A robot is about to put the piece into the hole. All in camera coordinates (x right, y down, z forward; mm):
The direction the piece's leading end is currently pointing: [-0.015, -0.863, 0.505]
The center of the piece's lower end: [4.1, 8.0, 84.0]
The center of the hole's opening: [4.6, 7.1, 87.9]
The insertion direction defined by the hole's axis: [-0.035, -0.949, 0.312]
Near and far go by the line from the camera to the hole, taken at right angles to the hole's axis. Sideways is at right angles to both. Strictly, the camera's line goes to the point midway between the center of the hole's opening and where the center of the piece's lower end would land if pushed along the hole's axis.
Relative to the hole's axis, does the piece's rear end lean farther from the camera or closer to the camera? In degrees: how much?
12 degrees closer
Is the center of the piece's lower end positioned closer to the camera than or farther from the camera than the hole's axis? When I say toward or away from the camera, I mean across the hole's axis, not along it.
closer
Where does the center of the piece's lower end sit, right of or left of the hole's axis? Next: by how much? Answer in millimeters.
0 mm
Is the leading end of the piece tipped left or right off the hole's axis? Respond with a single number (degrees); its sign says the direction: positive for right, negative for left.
0
